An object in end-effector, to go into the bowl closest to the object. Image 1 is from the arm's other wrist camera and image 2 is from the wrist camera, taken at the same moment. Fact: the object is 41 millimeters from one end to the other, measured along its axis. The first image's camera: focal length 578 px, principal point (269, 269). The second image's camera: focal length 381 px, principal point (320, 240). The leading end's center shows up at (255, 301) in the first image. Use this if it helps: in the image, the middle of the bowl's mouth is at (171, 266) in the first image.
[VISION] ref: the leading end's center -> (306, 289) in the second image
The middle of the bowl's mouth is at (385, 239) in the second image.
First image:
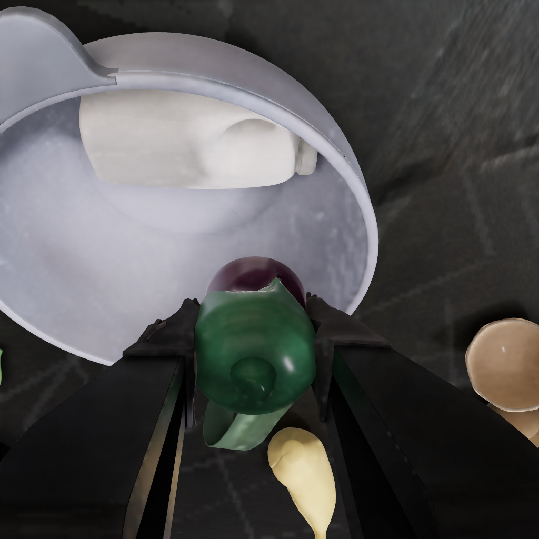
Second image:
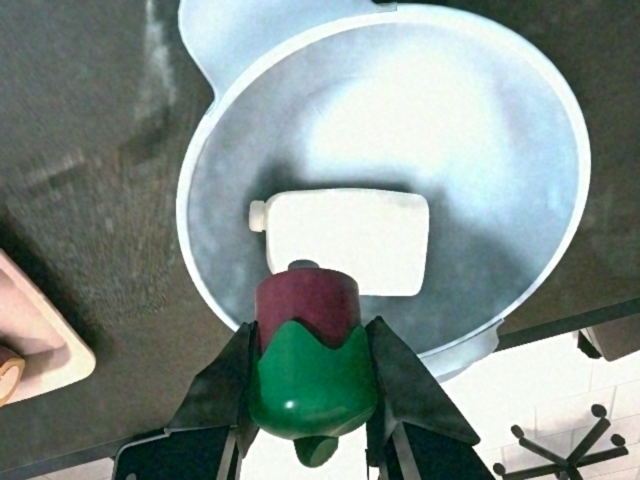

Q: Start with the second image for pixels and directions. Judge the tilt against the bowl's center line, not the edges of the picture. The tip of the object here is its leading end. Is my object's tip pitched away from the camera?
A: No.
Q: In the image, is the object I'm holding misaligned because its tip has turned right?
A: Yes
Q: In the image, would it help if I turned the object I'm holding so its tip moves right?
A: No
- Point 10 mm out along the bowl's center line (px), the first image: (168, 292)
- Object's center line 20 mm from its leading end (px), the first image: (254, 339)
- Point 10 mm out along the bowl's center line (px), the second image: (393, 259)
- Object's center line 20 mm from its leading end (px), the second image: (310, 366)
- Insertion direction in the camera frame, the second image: [-0.08, -0.57, 0.82]
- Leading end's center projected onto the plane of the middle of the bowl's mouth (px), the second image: (304, 252)
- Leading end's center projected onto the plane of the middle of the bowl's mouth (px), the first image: (255, 256)
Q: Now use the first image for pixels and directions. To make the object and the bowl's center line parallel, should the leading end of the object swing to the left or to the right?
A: Left
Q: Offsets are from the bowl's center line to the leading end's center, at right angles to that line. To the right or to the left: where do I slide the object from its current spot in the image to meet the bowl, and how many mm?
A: To the left, 24.0 mm
